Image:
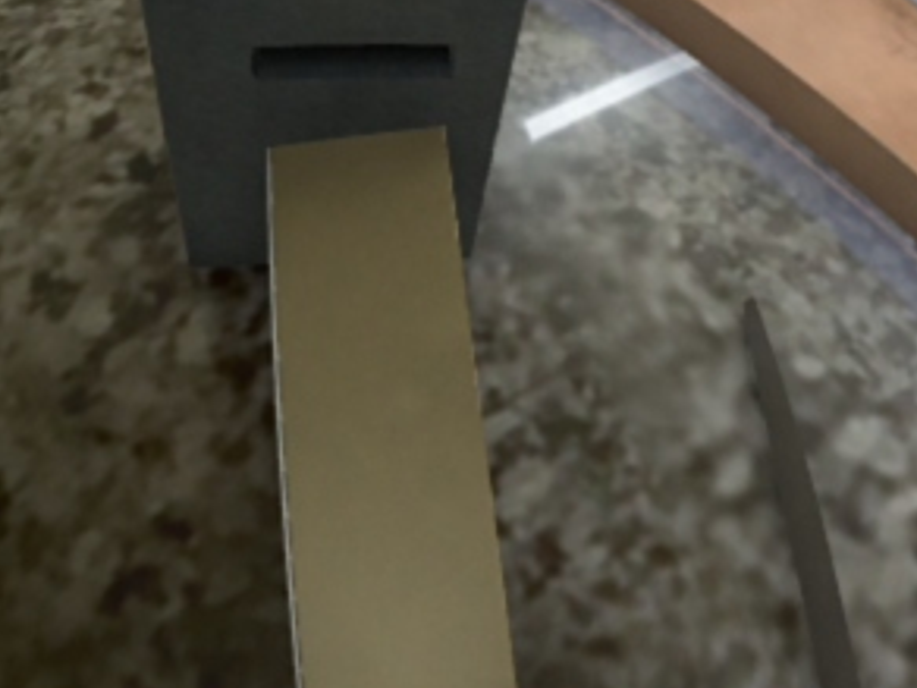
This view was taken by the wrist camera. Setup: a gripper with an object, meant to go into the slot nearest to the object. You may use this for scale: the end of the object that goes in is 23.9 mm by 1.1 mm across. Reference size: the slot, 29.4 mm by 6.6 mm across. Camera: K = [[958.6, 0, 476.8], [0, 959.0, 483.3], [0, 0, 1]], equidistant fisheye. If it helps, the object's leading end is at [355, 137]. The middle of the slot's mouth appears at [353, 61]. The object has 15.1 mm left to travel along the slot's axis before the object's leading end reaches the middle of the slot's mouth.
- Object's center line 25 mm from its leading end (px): [367, 302]
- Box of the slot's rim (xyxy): [249, 44, 456, 80]
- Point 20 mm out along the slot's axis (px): [357, 162]
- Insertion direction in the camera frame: [-0.11, -0.92, 0.38]
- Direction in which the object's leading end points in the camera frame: [-0.12, -0.96, 0.27]
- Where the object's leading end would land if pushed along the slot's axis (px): [351, 63]
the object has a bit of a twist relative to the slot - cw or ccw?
ccw
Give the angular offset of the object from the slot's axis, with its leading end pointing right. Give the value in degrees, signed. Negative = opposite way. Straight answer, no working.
-1.2
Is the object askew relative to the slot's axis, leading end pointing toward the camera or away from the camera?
Toward
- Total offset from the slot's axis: 0.4 mm
